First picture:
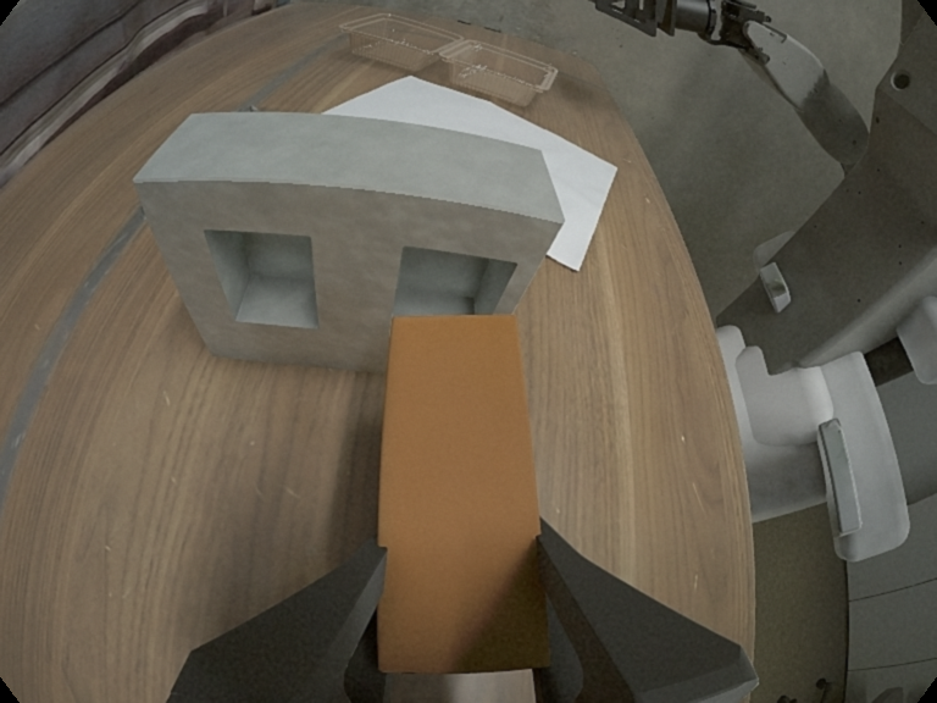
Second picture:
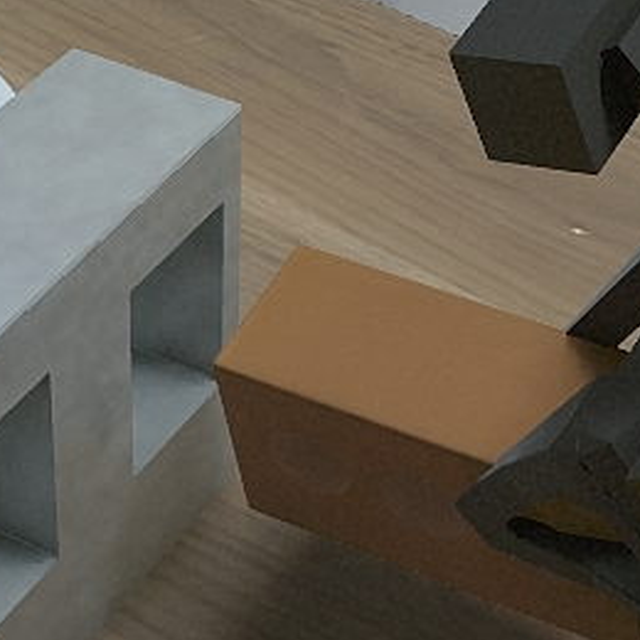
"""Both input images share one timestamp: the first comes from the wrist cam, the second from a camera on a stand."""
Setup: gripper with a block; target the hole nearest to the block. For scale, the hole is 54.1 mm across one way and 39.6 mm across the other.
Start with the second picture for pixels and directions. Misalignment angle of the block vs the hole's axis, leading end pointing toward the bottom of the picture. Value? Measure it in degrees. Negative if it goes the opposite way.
1
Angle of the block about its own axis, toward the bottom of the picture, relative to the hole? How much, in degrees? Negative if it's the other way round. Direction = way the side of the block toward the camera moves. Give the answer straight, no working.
14
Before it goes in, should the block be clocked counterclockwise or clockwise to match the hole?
clockwise
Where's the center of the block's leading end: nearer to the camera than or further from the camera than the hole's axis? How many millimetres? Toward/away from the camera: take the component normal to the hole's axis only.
Further, 6 mm
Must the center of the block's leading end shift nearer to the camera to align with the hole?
Yes
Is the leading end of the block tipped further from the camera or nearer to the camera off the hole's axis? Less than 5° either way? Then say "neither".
neither
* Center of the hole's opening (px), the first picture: (445, 303)
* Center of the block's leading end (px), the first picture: (455, 359)
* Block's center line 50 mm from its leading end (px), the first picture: (459, 496)
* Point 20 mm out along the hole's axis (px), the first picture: (446, 347)
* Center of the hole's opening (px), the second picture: (178, 340)
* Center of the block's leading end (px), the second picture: (271, 376)
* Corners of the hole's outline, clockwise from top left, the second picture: (129, 292), (223, 200), (222, 382), (133, 478)
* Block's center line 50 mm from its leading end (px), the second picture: (468, 446)
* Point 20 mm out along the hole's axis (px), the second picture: (254, 369)
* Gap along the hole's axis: 22 mm
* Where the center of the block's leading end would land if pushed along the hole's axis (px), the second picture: (187, 344)
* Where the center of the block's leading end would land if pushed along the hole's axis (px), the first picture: (454, 310)
